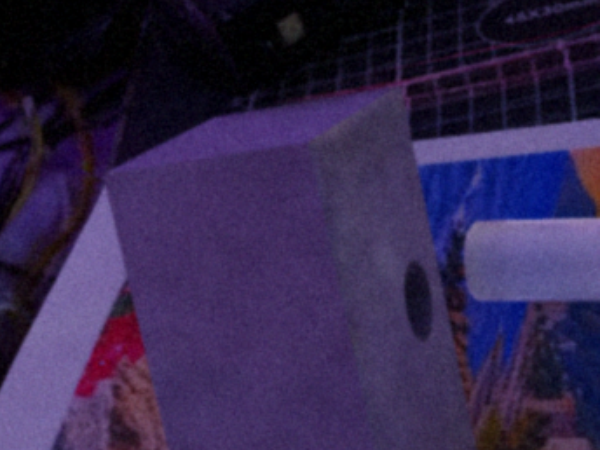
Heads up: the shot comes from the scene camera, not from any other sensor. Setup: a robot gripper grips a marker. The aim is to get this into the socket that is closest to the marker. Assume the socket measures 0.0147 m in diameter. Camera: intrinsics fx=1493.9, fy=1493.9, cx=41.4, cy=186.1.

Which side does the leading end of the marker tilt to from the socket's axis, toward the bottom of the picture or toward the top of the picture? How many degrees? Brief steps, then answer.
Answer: Leading end at [470, 261]
10 mm back along its center line: [529, 259]
If it were straight, that would be at [528, 255]
The difference has a component of 5.0 px toward the bottom of the picture
At about 5.88 px/mm, that's 5.0 / 5.88 = 0.9 mm
Its back end leans asin(0.9 / 10) = 5° that way, so its leading end points toward the top of the picture
=> Up, 5°
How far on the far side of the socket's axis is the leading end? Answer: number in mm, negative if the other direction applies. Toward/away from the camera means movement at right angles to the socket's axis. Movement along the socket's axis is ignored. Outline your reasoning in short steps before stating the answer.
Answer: Leading end at [470, 261], socket at [418, 300]
Gap along the axis ≈ 12.2 mm
Pushed straight in, it lands at [402, 268]
Its miss has a component of 12.0 px nearer to the camera
Scale that way ≈ 1.83 px/mm
Offset = 12.0 / 1.83 = 6.6 mm
=> -6.6
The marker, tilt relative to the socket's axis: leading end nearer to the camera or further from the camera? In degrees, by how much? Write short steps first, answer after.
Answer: If it were straight, the marker would be seen about 74° from end-on
It's seen about 79° from end-on
Its back end leans 79 - 74 = 5° further from the camera, so its leading end points nearer to the camera
=> Nearer, 5°
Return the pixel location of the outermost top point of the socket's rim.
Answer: [413, 259]
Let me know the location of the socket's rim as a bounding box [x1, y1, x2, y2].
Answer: [404, 259, 432, 341]
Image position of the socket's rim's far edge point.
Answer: [431, 299]
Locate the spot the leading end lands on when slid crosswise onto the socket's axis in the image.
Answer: [485, 294]
